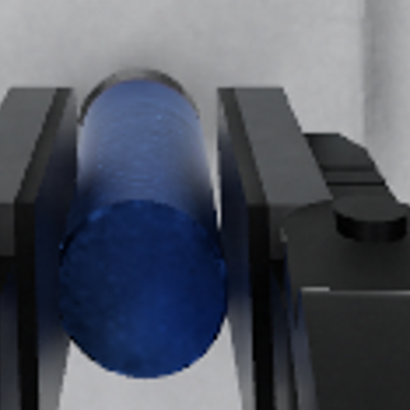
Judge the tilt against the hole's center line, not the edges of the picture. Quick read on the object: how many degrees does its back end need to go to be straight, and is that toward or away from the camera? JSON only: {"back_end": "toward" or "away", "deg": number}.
{"back_end": "away", "deg": 7.2}

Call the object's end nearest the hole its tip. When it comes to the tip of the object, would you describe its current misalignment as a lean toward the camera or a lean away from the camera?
Away

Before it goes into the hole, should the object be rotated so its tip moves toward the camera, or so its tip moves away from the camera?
It should be rotated so its tip moves toward the camera.

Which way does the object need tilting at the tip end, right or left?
Left
